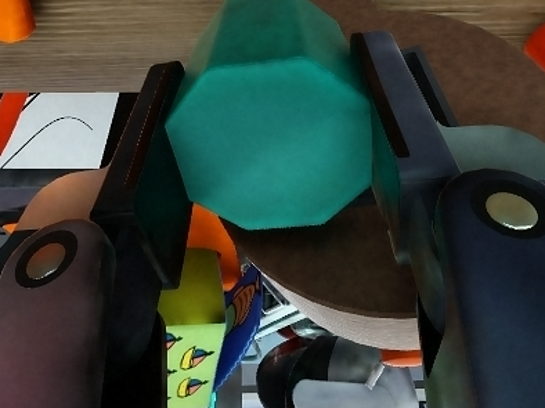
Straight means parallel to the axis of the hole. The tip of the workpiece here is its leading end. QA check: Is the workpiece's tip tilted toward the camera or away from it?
The tip is tilted 18.2° toward the camera.

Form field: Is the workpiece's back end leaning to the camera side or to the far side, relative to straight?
The back end leans 18.2° to the far side.

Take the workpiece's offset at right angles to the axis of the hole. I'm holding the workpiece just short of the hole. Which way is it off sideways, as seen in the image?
Left.

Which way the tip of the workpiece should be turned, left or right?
It should be turned to the right.

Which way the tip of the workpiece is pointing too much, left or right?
It points too much to the left.

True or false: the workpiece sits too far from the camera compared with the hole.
False

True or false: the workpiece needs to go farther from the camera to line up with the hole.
True

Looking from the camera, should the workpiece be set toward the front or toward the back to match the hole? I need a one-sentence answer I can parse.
It should be set toward the back.
